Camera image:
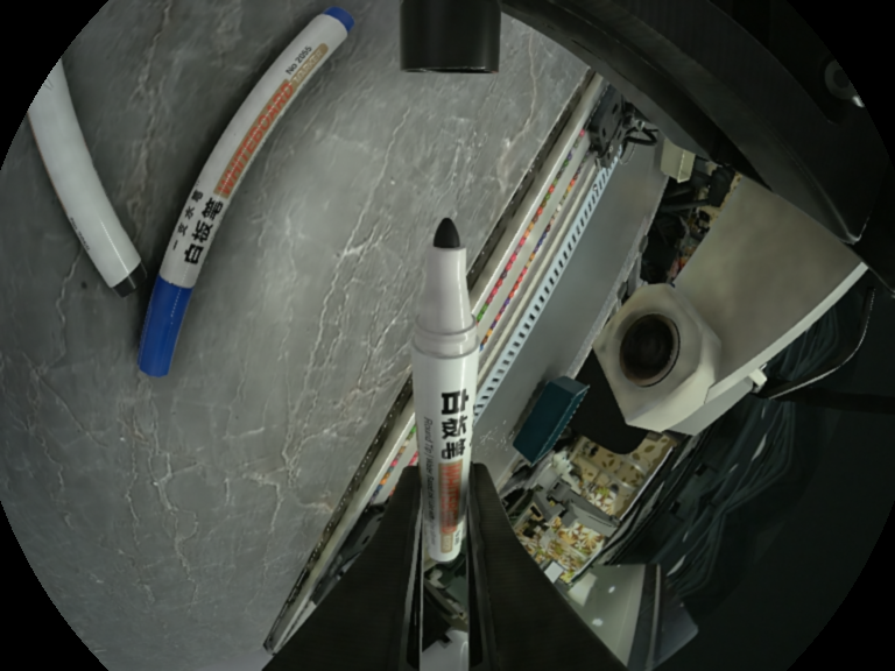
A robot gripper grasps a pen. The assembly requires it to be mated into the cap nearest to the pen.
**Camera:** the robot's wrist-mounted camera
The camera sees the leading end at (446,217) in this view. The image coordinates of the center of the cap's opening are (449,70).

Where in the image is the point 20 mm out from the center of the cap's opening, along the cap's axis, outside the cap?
(447,193)

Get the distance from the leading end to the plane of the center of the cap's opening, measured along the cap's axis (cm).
2.43 cm

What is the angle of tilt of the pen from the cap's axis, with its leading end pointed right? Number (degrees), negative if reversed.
0

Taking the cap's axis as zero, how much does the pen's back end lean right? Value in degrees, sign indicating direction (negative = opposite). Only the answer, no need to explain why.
0

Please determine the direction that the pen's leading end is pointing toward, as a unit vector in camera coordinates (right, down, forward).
[0.01, -0.86, -0.50]

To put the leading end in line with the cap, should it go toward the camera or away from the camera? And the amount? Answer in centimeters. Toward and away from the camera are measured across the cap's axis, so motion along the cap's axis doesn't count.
Hard to tell from this view: somewhere between 1.00 cm toward and 0.40 cm away. A closer look or another angle would help.

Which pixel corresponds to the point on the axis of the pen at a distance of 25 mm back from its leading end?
(445,344)

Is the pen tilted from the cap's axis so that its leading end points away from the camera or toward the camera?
Away

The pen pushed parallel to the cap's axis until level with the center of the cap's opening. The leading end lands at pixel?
(449,70)
